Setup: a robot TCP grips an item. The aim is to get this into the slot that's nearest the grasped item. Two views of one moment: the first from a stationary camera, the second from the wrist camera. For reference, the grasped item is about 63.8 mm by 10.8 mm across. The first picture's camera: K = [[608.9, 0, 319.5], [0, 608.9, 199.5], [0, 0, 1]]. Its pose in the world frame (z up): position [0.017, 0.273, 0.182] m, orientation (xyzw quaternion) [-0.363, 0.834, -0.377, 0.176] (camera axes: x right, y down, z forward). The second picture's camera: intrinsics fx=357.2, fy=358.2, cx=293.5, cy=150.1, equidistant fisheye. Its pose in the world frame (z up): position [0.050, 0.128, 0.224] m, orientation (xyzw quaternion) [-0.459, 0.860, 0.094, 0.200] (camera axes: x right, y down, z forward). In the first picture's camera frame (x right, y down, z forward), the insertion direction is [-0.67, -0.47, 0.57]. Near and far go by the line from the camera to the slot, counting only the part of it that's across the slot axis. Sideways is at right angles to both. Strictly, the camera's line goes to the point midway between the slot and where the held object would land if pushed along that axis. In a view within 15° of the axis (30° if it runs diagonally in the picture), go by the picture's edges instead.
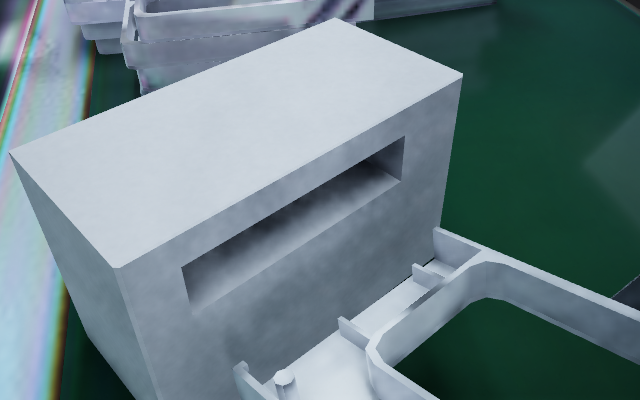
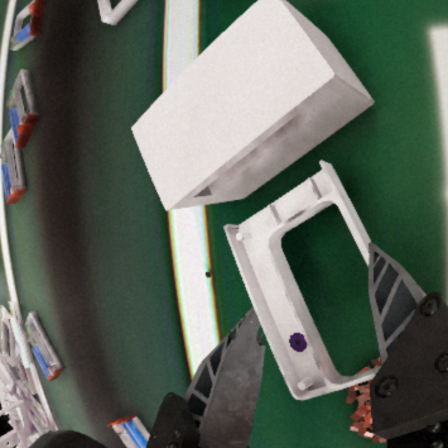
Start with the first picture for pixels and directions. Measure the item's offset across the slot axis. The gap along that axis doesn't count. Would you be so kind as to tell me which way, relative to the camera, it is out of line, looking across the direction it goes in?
Away from the camera

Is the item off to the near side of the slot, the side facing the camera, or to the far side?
far

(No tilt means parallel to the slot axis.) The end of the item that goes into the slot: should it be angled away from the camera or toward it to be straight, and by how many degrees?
Toward the camera, 11°

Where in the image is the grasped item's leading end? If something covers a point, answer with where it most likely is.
[349, 307]

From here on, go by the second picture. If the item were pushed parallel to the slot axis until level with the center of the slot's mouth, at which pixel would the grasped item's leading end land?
[256, 164]

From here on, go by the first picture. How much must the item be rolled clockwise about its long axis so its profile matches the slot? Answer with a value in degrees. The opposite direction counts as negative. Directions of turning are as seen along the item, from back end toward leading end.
-1

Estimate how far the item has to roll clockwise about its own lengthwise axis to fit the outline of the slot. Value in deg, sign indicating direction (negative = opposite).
-1

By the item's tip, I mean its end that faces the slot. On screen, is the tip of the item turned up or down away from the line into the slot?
down

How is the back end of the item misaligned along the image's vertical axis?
Tilted up

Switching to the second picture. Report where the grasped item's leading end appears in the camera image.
[274, 197]

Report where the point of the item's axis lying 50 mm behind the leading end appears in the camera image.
[316, 291]

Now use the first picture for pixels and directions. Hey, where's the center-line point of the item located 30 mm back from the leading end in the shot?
[452, 370]

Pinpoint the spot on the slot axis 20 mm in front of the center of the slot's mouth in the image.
[367, 261]

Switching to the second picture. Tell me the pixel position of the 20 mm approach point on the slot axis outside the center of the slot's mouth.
[270, 196]

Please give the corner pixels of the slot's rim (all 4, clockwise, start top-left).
[193, 197], [298, 113], [312, 117], [212, 195]

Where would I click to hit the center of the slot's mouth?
[249, 159]

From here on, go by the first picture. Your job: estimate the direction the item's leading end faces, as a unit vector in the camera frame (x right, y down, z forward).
[-0.65, -0.30, 0.70]

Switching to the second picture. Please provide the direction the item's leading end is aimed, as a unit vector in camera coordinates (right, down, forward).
[-0.39, -0.81, 0.45]

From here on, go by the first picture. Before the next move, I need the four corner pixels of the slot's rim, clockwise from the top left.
[181, 267], [405, 135], [400, 181], [192, 315]

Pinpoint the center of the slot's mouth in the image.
[307, 217]

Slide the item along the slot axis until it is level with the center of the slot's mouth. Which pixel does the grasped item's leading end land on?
[295, 263]

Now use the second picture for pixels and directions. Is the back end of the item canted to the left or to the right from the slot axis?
Left

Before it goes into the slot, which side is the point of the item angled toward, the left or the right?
It's angled toward the right.

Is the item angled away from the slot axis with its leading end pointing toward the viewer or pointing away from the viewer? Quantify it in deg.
Away, 11°

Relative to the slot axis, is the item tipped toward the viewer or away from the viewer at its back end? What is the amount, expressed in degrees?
Toward, 11°
